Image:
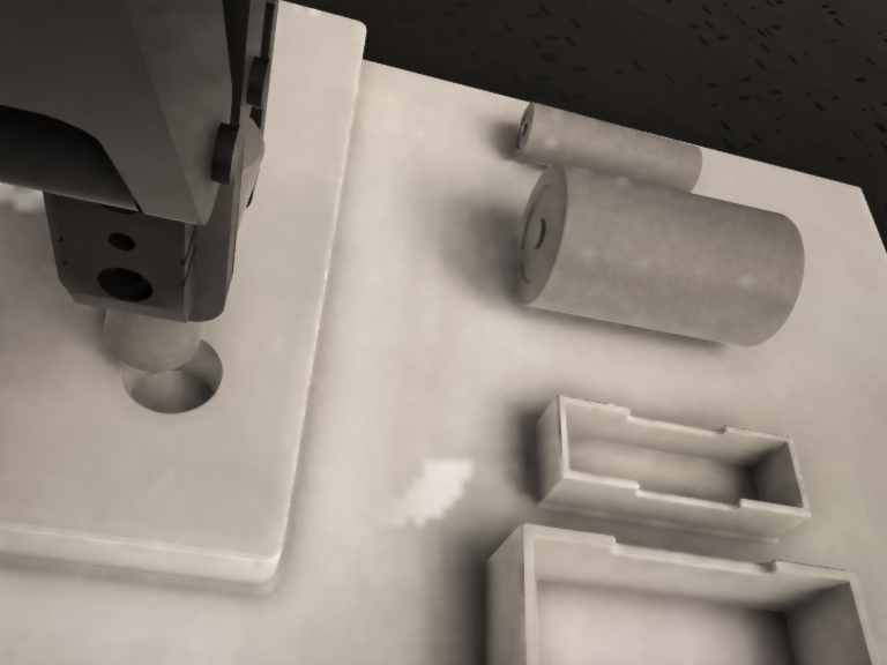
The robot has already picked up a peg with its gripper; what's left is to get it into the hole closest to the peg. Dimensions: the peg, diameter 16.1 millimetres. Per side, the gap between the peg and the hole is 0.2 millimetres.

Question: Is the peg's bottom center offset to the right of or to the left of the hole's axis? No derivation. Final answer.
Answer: Left
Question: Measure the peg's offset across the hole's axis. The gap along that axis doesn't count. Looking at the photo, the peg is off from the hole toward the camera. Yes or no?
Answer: No
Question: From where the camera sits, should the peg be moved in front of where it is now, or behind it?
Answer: in front
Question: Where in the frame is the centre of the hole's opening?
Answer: (172, 370)
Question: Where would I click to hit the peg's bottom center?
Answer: (152, 334)
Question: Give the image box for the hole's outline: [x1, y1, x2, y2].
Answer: [121, 331, 221, 412]
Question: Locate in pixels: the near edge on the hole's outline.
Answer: (173, 412)
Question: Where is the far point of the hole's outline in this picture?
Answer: (171, 331)
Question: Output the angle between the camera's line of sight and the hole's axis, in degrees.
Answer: 32 degrees
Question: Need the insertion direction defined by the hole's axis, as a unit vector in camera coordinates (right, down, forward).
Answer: [-0.27, 0.56, 0.78]
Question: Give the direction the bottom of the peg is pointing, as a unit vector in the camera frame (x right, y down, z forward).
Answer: [-0.41, 0.54, 0.74]
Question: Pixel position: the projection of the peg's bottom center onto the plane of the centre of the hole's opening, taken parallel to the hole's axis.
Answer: (153, 340)
